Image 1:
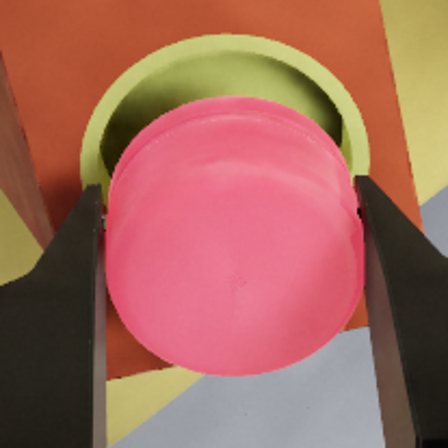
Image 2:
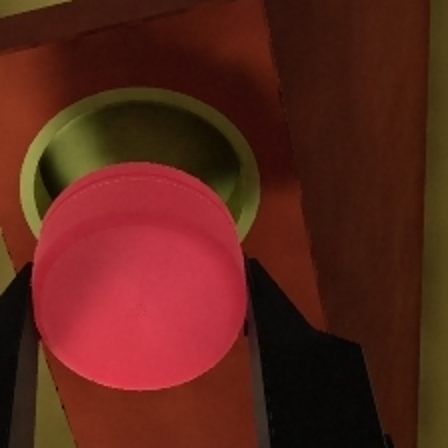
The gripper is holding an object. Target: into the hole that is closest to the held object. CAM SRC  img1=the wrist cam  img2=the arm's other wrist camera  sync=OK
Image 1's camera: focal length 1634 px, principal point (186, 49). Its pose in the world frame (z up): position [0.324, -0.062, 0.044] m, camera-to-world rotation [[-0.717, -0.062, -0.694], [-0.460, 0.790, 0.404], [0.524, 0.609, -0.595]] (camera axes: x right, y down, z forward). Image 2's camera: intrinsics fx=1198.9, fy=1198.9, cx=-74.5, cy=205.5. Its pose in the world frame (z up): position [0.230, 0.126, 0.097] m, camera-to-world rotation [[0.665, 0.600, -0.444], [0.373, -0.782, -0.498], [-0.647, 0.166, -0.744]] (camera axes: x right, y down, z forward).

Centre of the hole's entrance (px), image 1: (225, 167)
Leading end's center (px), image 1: (230, 200)
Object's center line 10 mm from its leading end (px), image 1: (234, 244)
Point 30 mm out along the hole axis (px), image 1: (238, 281)
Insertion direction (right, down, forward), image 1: [-0.03, -0.40, 0.92]
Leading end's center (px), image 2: (137, 249)
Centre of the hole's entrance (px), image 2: (137, 192)
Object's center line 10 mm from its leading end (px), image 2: (137, 282)
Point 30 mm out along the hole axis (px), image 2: (135, 300)
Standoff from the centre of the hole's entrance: 13.6 mm
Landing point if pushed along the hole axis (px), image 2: (138, 203)
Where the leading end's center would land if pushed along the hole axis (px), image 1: (225, 153)
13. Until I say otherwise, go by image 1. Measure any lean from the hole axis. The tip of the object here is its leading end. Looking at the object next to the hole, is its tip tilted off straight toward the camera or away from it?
Its tip is tilted off toward the camera.
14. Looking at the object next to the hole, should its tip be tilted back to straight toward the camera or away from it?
Its tip should be tilted back away from the camera.
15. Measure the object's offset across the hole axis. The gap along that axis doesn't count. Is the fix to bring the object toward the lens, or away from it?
Away from the lens, 2.2 mm.
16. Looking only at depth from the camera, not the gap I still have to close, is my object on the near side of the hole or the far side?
It's on the near side.
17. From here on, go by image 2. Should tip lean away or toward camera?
toward
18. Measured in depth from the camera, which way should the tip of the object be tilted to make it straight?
Toward the camera
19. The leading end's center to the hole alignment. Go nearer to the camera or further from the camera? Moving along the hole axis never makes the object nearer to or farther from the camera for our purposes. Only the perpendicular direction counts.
Nearer
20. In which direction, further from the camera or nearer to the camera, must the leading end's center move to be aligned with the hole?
Nearer
